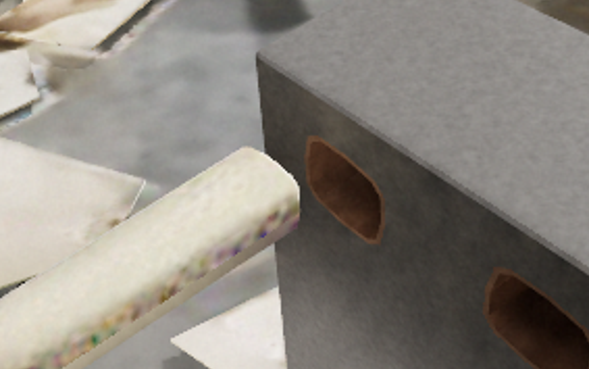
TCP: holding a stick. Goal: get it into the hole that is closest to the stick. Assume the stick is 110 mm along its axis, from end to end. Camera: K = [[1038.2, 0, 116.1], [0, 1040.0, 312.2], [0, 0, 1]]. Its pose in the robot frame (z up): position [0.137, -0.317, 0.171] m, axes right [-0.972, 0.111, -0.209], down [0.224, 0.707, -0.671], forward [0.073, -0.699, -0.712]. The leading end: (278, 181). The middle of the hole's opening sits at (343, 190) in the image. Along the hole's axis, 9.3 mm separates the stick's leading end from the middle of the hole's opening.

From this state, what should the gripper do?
Move the stick 5 mm down in the image and 4 mm away from the camera. Then push it straight in.
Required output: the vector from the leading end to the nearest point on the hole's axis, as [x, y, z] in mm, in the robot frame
[-0.5, 0.9, -6.8]
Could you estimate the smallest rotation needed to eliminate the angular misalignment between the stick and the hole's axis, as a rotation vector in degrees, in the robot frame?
[0, 0, -1]
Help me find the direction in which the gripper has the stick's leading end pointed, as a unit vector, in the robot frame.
[-0.89, -0.46, 0.01]
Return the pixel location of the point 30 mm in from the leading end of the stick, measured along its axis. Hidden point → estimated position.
(81, 308)
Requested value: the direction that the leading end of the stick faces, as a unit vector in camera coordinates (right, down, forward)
[0.81, -0.53, 0.25]
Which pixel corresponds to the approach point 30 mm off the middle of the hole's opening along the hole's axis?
(158, 308)
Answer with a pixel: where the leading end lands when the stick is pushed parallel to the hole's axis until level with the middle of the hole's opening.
(335, 146)
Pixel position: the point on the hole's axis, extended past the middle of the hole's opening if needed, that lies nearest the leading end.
(288, 225)
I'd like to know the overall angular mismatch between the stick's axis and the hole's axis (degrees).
1°
